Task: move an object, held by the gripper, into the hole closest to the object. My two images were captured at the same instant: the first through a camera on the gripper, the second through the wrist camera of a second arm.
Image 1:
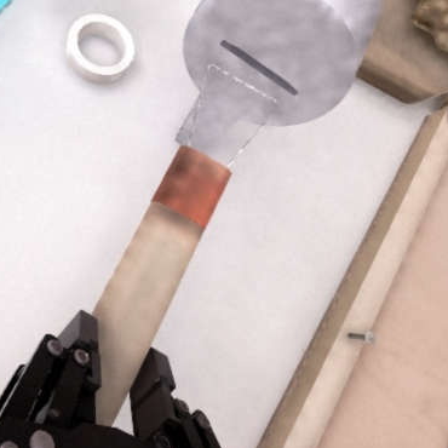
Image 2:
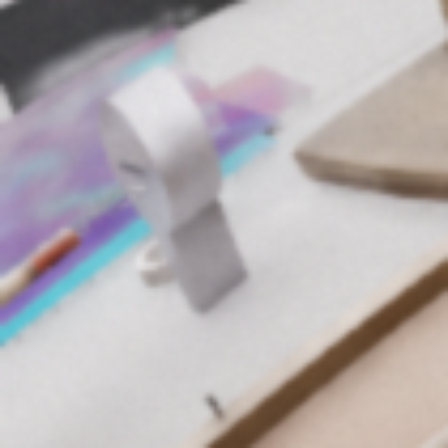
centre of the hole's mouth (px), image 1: (260, 67)
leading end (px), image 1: (245, 82)
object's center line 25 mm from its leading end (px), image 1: (226, 121)
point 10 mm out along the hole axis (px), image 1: (252, 83)
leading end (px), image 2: (135, 187)
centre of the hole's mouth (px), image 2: (133, 169)
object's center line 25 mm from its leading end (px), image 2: (104, 212)
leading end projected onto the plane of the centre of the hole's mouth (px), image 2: (139, 185)
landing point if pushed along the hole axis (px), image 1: (247, 79)
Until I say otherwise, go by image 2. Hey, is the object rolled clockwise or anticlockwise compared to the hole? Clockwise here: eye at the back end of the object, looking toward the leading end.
anticlockwise
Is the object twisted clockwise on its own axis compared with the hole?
no
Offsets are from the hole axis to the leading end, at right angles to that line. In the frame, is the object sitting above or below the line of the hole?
Below
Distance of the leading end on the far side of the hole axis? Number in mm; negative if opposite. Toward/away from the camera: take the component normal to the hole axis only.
4
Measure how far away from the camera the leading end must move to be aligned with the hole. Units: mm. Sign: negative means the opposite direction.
-4
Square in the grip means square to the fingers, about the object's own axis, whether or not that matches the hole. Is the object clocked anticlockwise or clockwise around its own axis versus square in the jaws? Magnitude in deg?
17° anticlockwise
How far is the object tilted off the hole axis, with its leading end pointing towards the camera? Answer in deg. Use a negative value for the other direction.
0
